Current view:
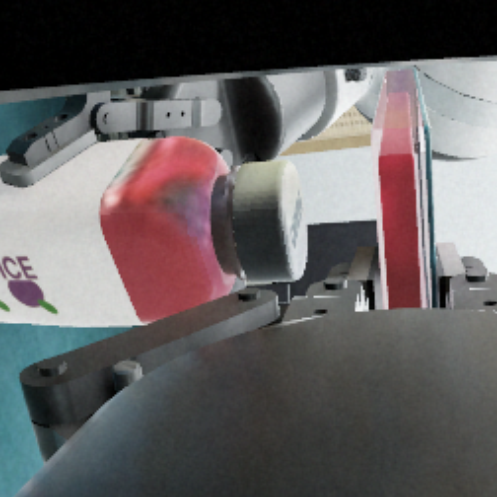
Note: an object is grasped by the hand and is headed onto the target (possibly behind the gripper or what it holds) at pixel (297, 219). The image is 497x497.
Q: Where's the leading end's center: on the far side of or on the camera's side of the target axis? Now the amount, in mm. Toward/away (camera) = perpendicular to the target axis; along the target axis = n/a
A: Hard to tell from this view: somewhere between 9 mm to the camera's side and 7 mm to the far side. A closer look or another angle would help.
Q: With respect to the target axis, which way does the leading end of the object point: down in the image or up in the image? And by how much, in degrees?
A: up, 1 degree
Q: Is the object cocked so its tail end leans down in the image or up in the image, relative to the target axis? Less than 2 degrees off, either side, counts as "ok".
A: ok
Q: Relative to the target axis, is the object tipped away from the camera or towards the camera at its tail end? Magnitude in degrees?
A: 0 degrees
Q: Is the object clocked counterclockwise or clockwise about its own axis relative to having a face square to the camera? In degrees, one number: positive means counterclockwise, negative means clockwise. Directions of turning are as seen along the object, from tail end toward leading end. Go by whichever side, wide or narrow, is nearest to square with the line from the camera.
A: 20
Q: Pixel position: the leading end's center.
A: (388, 214)
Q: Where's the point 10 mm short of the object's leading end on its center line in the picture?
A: (416, 212)
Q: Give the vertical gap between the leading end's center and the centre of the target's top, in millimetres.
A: 32 mm
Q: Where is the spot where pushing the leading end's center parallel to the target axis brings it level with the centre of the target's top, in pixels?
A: (297, 220)
